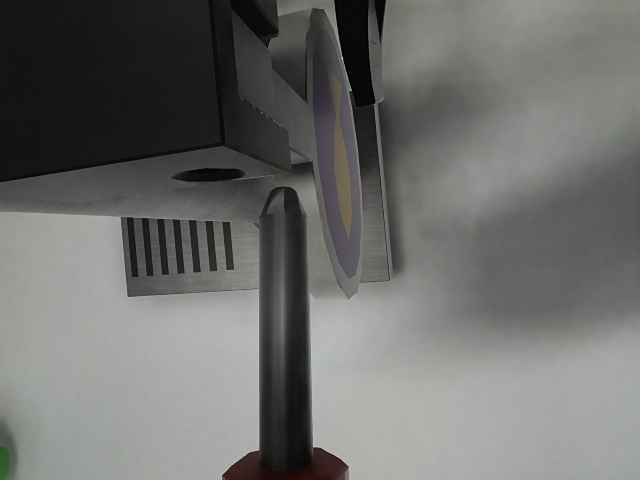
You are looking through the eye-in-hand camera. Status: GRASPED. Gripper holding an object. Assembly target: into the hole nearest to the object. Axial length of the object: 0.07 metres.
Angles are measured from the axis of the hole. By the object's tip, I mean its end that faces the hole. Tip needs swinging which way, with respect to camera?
Toward the camera.
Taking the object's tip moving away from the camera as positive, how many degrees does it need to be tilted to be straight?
-9.2°
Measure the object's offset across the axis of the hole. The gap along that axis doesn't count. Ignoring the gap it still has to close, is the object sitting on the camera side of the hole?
No
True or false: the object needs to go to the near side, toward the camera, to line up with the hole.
True
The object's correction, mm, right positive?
-9.2 mm
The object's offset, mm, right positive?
9.2 mm
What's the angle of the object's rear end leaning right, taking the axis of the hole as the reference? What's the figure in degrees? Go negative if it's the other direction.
-5.1
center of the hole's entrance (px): [210, 172]
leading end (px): [283, 189]
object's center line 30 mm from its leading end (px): [286, 426]
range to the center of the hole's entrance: 5.6 cm
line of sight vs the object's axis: 72.9 degrees
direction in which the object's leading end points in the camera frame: [-0.03, -0.98, 0.17]
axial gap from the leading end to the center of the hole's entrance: 2.6 mm
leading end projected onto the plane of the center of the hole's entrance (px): [281, 170]
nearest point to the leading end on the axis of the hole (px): [212, 193]
